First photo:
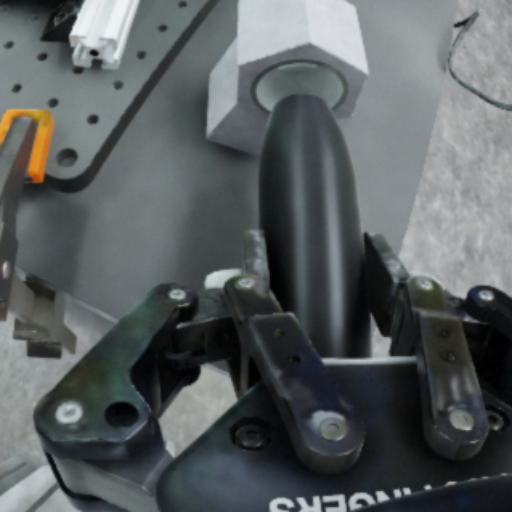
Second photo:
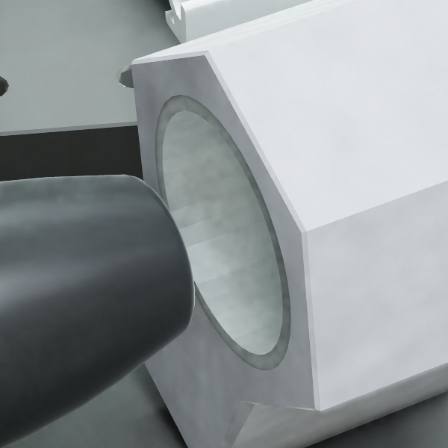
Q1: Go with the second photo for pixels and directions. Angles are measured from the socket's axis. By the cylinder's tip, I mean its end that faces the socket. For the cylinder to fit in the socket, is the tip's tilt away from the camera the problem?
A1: Yes

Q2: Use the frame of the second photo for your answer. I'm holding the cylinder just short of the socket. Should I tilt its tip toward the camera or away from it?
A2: Toward the camera.
